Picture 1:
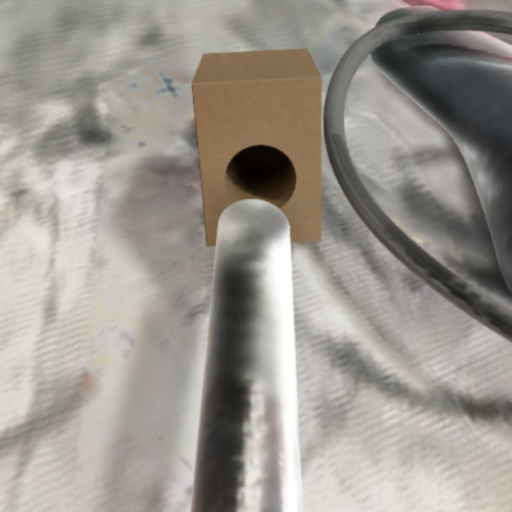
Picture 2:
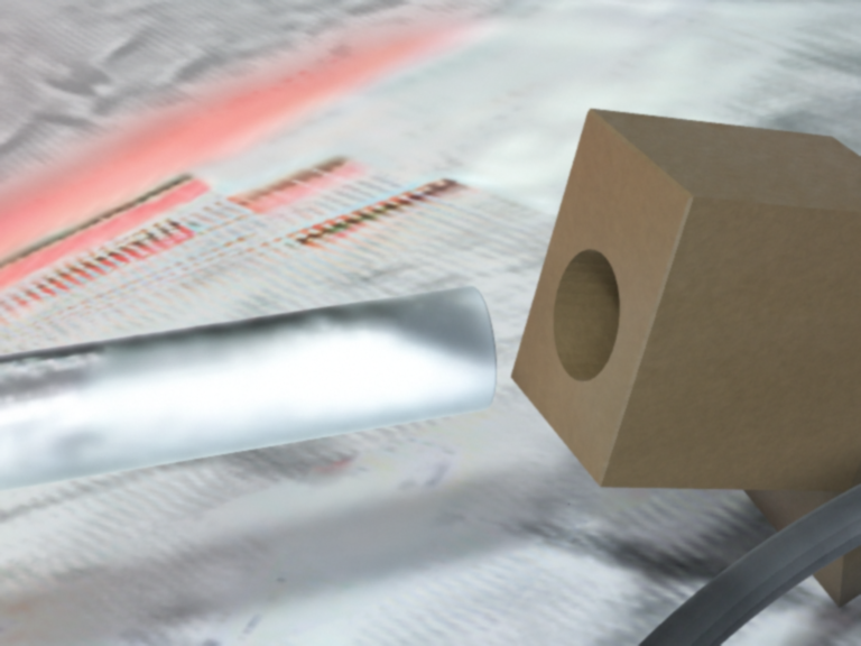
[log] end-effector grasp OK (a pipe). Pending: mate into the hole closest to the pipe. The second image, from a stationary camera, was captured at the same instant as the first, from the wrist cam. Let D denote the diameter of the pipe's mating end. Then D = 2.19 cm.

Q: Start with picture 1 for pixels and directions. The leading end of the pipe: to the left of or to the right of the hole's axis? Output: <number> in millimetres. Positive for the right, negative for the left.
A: -2.4
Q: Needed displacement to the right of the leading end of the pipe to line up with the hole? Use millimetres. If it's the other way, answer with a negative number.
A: 2.4
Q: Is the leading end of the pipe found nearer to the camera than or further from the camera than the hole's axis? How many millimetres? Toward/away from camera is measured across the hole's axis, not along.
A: 8.6 mm further
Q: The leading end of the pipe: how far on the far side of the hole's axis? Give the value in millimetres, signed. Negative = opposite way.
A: 8.6
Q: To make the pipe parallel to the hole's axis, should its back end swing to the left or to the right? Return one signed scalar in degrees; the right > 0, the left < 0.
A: 2
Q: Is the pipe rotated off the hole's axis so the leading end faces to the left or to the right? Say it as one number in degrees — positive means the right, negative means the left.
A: 2
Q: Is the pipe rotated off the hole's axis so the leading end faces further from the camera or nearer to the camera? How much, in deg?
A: 14 degrees nearer
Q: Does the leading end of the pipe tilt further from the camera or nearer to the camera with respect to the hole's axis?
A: Nearer
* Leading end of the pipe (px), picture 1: (253, 226)
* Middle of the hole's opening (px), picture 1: (260, 180)
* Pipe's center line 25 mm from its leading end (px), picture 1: (252, 284)
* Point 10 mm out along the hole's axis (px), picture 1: (260, 191)
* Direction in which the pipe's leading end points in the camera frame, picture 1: [0.01, -0.66, 0.76]
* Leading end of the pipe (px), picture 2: (482, 347)
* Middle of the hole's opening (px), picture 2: (585, 315)
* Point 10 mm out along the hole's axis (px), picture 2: (535, 312)
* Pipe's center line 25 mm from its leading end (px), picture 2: (344, 368)
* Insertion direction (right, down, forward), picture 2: [0.90, 0.05, 0.43]
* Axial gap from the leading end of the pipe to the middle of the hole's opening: 16.8 mm
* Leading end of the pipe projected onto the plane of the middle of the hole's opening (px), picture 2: (566, 351)
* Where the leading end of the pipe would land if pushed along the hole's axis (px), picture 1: (253, 205)
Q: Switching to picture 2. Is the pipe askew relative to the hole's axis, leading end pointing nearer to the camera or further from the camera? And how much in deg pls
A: 8 degrees nearer
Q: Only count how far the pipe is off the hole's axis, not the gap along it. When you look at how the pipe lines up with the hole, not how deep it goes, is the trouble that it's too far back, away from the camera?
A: Yes
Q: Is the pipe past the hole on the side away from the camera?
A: Yes
